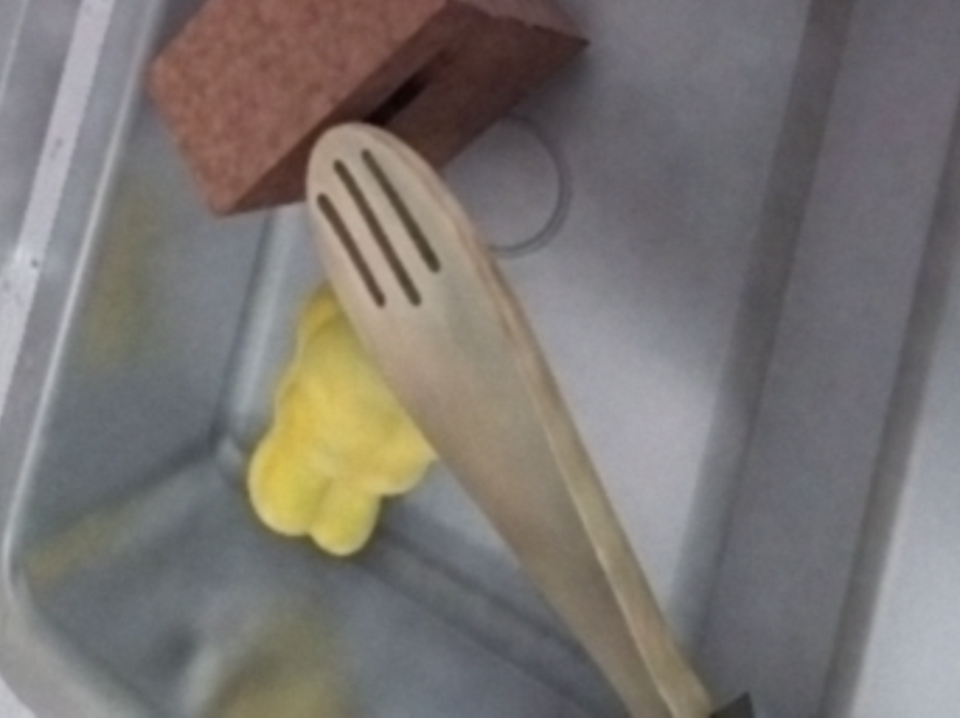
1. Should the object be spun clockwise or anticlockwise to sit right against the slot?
clockwise

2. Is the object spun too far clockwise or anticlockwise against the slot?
anticlockwise

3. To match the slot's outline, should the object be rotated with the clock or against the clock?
with

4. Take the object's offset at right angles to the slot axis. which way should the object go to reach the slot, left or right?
right

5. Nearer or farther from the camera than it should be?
nearer
